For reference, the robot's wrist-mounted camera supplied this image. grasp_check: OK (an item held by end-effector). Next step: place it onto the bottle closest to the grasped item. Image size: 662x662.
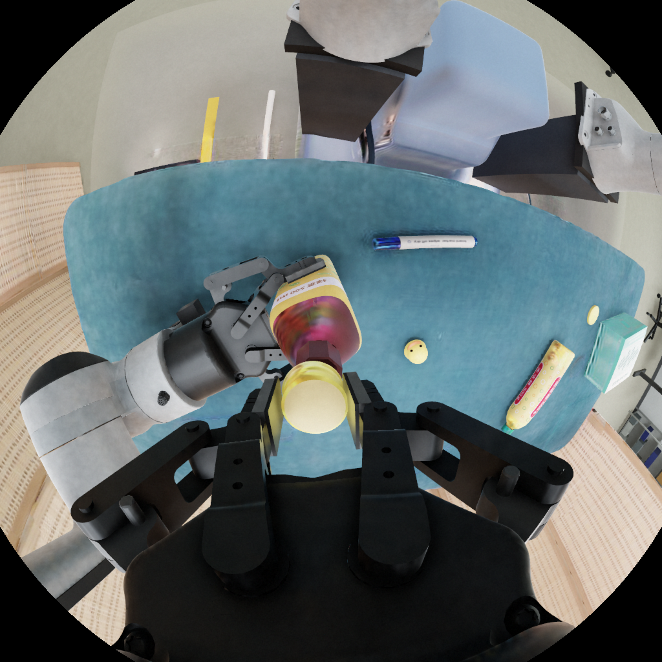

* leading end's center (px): [313, 389]
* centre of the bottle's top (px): [319, 376]
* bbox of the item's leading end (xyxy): [282, 360, 343, 415]
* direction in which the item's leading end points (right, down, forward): [-0.08, -0.16, 0.98]
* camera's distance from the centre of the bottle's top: 14.9 cm
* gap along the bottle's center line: 7.5 mm
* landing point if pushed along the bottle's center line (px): [312, 381]
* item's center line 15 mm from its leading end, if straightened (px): [313, 408]

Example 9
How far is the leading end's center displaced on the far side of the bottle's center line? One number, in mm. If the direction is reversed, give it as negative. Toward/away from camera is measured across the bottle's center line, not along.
3.0

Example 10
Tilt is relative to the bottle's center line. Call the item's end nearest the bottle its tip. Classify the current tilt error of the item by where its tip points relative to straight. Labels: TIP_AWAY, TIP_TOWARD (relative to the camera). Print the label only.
TIP_AWAY

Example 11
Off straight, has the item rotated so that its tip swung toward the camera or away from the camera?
Away from the camera
